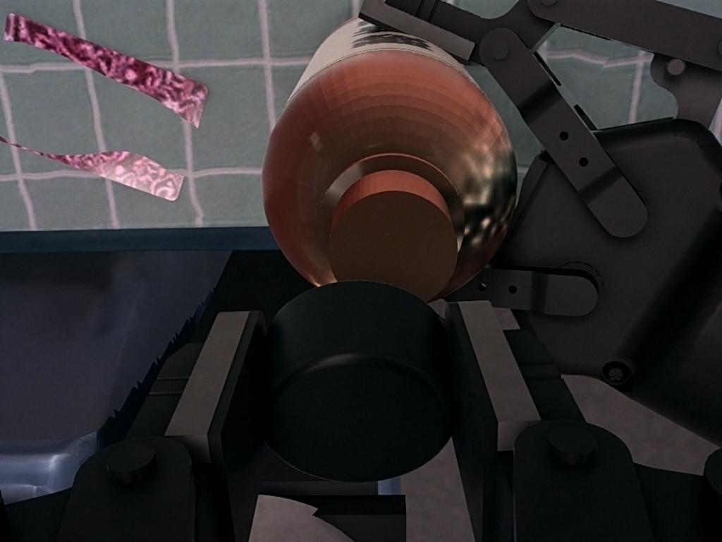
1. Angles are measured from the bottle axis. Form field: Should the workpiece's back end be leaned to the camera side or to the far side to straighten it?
The back end should be leaned 15° to the camera side.
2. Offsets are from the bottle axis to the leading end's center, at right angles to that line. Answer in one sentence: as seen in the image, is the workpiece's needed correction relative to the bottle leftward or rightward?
Its needed correction is rightward.
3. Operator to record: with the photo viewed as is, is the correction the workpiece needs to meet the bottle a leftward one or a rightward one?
Rightward
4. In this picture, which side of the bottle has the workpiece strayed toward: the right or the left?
It has strayed toward the left.
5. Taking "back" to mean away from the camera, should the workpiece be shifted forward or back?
forward
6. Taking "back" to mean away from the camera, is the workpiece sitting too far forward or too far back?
too far back
